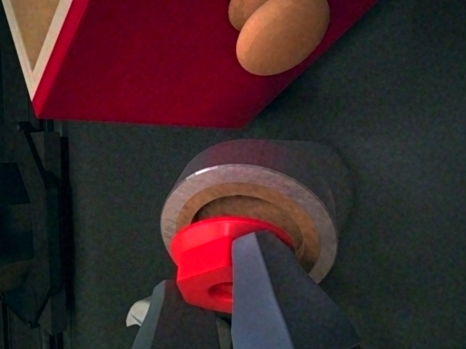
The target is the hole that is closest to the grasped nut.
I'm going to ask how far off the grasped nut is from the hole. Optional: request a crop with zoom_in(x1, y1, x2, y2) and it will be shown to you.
zoom_in(110, 59, 400, 349)
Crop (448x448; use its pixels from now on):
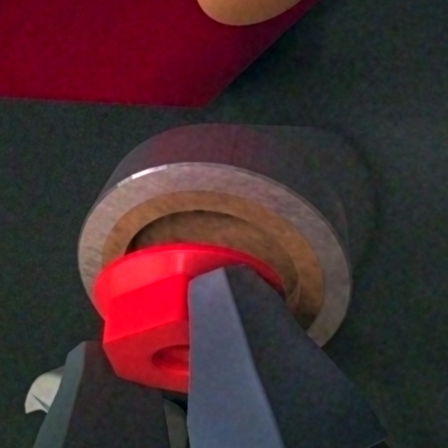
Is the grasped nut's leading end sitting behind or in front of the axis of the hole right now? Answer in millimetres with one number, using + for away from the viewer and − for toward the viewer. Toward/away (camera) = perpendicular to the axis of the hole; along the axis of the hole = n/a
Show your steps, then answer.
Leading end at [189, 296], hole at [208, 284]
Gap along the axis ≈ 16.7 mm
Pushed straight in, it lands at [204, 242]
Its miss has a component of 39.1 px toward the viewer
Scale that way ≈ 3.43 px/mm
Offset = 39.1 / 3.43 = 11.4 mm
Answer: -11.4
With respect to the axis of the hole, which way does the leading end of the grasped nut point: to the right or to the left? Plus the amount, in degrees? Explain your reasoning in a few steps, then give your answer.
Leading end at [189, 296]
10 mm back along its center line: [188, 347]
If it were straight, that would be at [178, 337]
The difference has a component of 11.9 px to the right
At about 5.74 px/mm, that's 11.9 / 5.74 = 2.1 mm
Its back end leans asin(2.1 / 10) = 12° that way, so its leading end points to the left
Answer: Left, 12°
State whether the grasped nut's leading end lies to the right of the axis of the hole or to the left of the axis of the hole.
Left
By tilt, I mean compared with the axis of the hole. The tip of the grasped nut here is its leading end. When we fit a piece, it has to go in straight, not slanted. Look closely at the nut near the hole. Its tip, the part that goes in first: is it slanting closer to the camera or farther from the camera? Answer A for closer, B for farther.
A
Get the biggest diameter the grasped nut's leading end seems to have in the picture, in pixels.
192 px
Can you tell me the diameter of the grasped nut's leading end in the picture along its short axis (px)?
97 px
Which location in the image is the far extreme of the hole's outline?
[193, 342]
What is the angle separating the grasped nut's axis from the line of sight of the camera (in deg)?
61°
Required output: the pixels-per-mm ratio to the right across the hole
4.4
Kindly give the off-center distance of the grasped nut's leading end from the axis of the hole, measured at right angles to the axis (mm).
11.8 mm
